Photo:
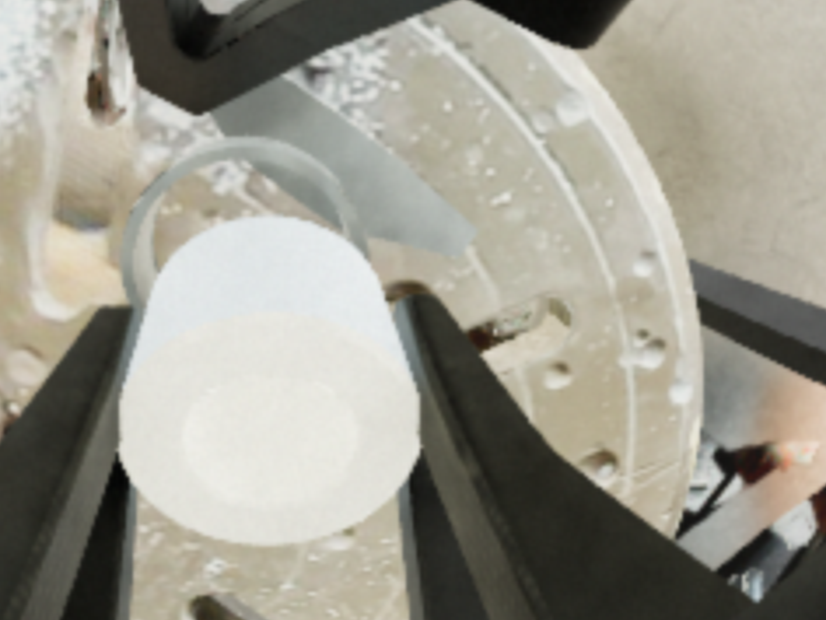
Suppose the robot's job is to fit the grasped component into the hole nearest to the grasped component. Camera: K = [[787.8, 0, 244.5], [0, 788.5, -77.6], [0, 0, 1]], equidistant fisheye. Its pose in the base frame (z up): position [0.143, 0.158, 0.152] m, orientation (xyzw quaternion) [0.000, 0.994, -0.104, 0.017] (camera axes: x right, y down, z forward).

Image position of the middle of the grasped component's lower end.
[266, 318]
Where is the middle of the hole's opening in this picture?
[243, 267]
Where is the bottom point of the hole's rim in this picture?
[243, 369]
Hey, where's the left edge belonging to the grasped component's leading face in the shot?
[150, 316]
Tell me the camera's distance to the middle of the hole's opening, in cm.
12.8 cm
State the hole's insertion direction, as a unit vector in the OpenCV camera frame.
[0.03, 0.21, 0.98]
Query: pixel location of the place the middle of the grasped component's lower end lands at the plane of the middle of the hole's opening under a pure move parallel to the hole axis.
[267, 302]
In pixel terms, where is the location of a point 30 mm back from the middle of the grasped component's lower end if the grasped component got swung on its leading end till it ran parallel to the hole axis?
[264, 392]
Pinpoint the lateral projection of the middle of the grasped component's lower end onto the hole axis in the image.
[241, 281]
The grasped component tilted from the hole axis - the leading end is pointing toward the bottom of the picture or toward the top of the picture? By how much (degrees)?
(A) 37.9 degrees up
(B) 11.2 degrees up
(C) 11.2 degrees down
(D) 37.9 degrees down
B
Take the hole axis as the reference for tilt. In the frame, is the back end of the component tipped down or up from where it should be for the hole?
down
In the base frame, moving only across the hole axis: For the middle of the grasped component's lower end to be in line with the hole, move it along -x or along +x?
+x
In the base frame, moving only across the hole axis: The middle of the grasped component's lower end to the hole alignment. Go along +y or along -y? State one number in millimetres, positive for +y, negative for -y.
-5.9
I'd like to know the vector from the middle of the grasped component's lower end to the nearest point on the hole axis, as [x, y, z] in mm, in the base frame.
[3.7, -5.9, 0.0]
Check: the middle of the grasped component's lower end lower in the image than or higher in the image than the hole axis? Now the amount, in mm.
Lower, 5.9 mm
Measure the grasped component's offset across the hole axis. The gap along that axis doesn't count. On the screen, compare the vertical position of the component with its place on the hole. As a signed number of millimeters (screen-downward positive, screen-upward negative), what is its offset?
+5.9 mm
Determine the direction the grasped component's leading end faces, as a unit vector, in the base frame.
[0.02, -0.19, -0.98]
